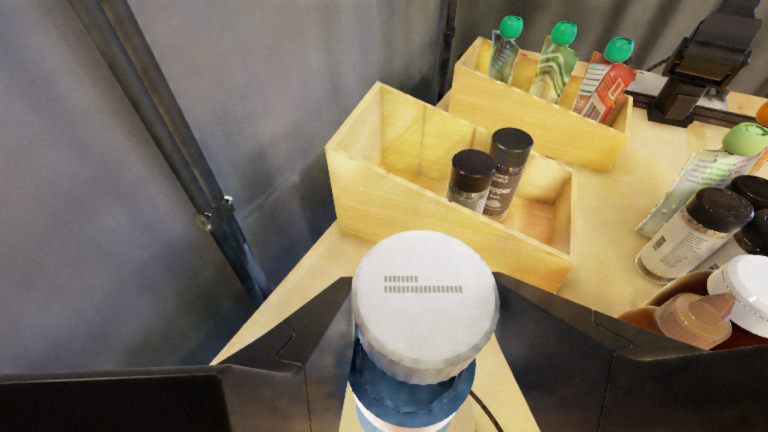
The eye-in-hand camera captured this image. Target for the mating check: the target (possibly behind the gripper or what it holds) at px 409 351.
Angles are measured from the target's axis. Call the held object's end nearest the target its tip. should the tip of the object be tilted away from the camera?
no
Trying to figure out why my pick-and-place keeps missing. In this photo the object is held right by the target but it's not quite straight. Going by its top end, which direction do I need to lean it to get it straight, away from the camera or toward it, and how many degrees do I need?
Away from the camera, 4.6°
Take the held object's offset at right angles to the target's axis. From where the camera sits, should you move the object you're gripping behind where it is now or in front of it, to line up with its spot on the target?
In front
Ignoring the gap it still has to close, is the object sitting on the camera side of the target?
No
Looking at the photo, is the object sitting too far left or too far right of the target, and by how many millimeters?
Too far right, 1.3 mm
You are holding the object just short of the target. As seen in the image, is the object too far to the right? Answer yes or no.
Yes
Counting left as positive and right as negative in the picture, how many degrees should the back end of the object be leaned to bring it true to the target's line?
1.5°
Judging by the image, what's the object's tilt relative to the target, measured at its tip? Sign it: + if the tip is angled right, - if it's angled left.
-1.5°
